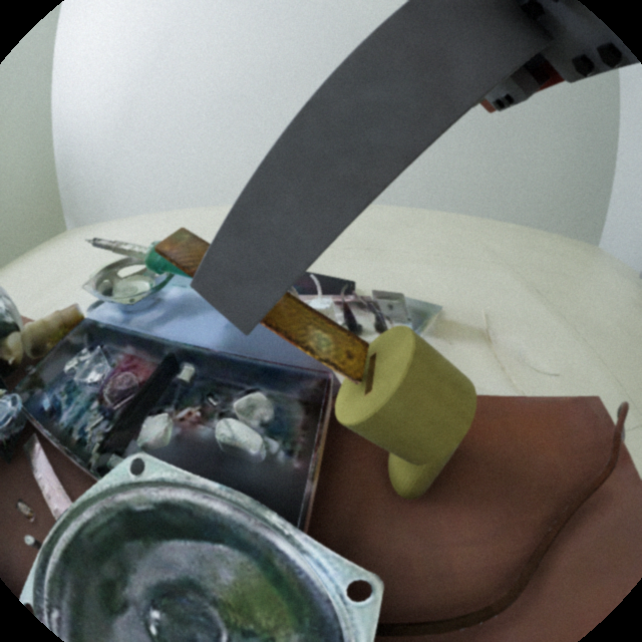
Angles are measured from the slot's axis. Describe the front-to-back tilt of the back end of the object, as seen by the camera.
Leaning away from the camera
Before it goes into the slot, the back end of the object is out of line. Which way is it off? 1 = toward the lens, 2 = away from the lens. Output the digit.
2
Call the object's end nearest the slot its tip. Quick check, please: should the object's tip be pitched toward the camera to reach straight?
No
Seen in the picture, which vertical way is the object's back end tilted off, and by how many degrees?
Down, 4°
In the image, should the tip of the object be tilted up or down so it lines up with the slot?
down
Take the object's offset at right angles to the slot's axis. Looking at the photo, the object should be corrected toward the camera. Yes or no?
Yes
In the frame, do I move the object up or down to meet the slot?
down
